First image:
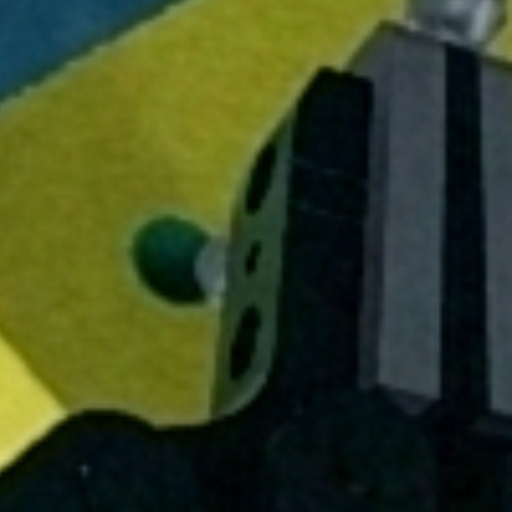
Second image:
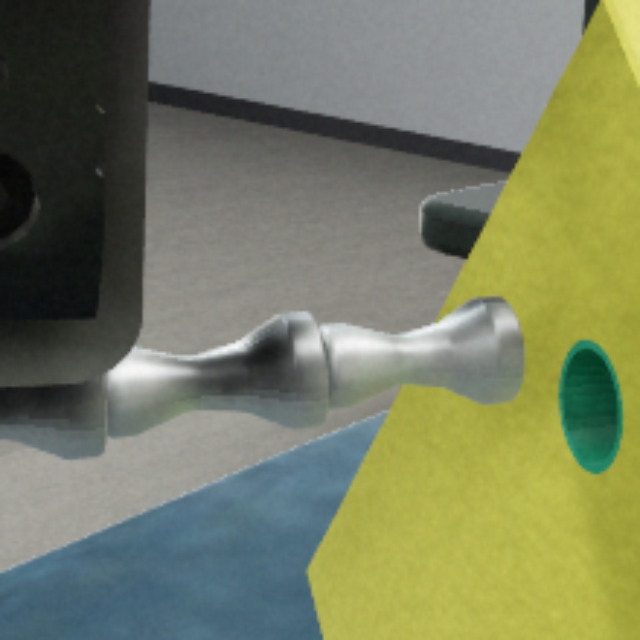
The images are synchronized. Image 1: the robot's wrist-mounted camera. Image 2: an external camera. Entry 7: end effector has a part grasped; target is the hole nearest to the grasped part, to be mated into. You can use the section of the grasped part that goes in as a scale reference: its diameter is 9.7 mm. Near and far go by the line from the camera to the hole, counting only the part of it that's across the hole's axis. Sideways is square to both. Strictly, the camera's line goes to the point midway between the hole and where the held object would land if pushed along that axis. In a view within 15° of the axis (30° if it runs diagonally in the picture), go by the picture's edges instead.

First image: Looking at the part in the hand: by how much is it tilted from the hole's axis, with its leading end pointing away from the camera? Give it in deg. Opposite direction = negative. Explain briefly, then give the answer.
Leading end at (233, 278)
50 mm back along its center line: (438, 15)
If it were straight, that would be at (437, 26)
The difference has a component of 9.6 px farther from the camera
At about 7.17 px/mm, that's 9.6 / 7.17 = 1.3 mm
Its rear end leans asin(1.3 / 50) = 1° that way, so its leading end points closer to the camera
=> -1
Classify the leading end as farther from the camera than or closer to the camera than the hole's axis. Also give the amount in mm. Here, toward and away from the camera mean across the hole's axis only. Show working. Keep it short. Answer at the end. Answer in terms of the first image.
The first image: leading end at (233, 278), hole at (178, 261)
The second image: leading end at (505, 349), hole at (589, 406)
Let g be the gap along the axis, d the offset away from the first image's camera, and s the offset to the right in the first image
s ≈ 6.3 mm
In the first image it looks 2.2 mm out along the axis: 0.58 g + 0.81 d - 0.02 s = 2.2
In the second image it looks 7.1 mm out along the axis: 0.89 g + 0.35 d + 0.3 s = 7.1
Solving: g = 6.6 mm, d = -1.8 mm
=> Closer, 1.8 mm
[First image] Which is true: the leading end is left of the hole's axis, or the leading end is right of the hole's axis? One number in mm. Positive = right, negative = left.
+6.3
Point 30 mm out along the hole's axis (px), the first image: (278, 128)
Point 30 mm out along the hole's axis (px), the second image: (256, 440)
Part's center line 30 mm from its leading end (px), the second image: (154, 383)
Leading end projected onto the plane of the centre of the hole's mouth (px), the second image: (570, 344)
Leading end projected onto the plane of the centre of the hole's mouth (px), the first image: (212, 304)
